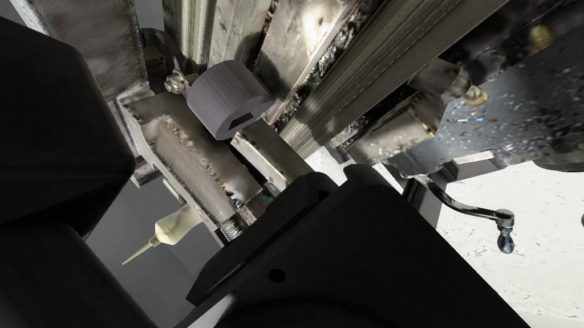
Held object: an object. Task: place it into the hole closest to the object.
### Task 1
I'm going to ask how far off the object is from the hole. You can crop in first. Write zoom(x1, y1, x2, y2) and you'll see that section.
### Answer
zoom(150, 80, 320, 250)
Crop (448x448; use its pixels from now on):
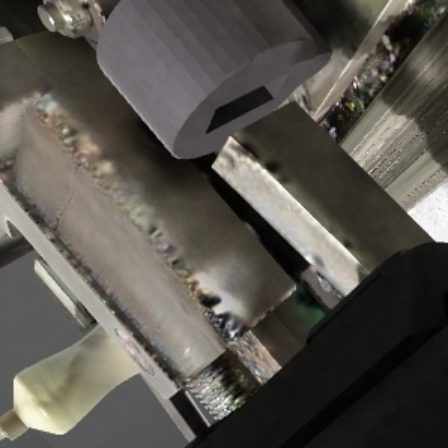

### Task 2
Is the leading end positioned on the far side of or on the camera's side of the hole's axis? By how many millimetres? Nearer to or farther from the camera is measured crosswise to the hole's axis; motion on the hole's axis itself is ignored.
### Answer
camera's side, 24.9 mm

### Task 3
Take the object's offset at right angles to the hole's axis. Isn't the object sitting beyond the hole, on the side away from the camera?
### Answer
No

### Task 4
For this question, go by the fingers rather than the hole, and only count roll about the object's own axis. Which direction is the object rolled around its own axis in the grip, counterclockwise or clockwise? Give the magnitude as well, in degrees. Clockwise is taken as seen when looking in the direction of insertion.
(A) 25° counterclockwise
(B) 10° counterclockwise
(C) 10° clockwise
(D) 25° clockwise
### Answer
A

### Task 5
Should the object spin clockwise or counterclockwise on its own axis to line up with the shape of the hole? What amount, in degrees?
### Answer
counterclockwise, 13°

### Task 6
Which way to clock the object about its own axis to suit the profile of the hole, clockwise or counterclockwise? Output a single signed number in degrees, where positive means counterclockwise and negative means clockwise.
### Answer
13

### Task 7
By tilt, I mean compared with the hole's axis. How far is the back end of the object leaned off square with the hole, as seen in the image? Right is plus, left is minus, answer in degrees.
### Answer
6°

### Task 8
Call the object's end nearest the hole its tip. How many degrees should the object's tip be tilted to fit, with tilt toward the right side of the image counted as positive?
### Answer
6°
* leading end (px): (254, 131)
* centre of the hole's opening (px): (248, 102)
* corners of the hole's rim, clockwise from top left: (216, 108), (289, 72), (274, 98), (205, 134)
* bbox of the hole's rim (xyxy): [205, 72, 289, 134]
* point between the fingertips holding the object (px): (413, 314)
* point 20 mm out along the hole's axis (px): (285, 148)
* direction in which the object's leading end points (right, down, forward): [-0.71, -0.70, -0.04]

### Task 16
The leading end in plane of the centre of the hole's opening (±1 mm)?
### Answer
no
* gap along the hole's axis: 15.2 mm
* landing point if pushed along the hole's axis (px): (221, 91)
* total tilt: 6°
